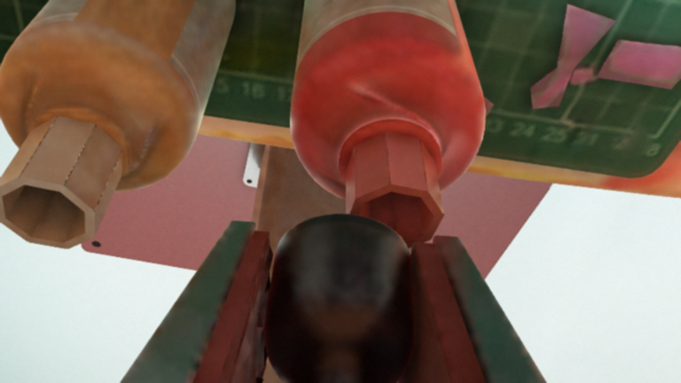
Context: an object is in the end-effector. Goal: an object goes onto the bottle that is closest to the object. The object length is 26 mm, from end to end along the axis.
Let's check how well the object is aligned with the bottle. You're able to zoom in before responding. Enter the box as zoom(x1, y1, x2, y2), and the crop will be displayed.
zoom(160, 13, 530, 383)
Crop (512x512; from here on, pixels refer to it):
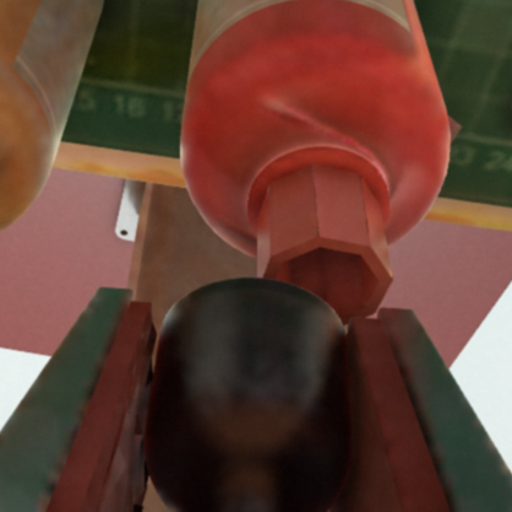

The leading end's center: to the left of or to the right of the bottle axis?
left

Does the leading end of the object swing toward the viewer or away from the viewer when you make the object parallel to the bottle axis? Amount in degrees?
1 degree toward

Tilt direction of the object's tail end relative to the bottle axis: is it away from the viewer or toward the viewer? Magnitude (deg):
1 degree toward

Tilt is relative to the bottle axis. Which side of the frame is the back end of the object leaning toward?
Left

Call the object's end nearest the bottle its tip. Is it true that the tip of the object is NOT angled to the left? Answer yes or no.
yes

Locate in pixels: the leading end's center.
(253, 341)

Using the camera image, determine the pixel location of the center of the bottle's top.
(324, 286)

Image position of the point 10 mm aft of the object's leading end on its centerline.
(249, 423)

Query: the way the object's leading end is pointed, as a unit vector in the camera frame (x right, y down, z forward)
[0.04, -0.67, 0.74]

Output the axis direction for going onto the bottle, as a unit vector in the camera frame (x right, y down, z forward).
[0.01, -0.68, 0.73]

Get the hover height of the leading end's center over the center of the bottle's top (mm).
7.8

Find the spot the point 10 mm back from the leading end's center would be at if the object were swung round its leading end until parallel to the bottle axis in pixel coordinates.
(252, 424)

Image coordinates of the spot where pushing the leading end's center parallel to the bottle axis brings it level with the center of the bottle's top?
(253, 286)
